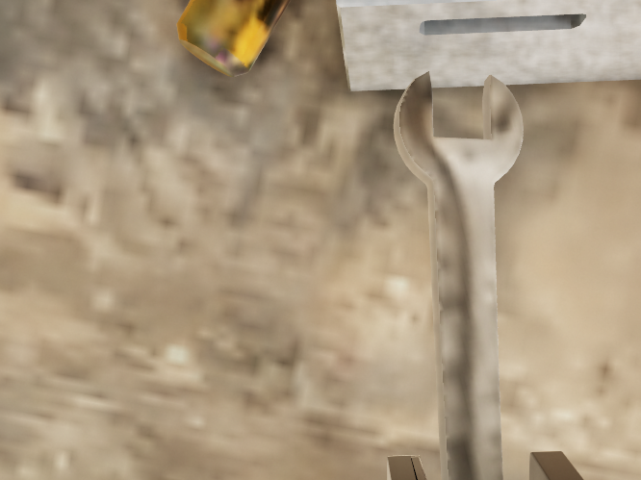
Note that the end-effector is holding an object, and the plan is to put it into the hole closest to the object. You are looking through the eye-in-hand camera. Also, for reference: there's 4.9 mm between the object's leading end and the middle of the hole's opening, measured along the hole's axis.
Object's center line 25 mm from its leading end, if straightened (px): x=460, y=185
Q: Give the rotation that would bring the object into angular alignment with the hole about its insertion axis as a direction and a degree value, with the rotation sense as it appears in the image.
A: anticlockwise 13 deg
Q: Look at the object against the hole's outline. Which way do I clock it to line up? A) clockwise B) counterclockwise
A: B
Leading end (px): x=457, y=76
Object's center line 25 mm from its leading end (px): x=462, y=180
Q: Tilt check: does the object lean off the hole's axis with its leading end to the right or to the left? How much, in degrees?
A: 2° left
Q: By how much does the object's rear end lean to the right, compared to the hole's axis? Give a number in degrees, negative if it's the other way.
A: 2
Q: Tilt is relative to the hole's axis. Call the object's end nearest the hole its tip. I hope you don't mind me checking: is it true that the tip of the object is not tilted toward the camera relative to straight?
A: Yes
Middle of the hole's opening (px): x=501, y=24
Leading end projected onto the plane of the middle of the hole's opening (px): x=456, y=54
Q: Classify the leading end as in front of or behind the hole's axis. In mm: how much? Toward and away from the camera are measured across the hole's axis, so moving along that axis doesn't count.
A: 18.0 mm behind
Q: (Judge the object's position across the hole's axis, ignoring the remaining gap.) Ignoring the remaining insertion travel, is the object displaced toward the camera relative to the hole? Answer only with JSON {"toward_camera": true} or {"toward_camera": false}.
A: {"toward_camera": false}
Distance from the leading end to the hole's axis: 20.4 mm
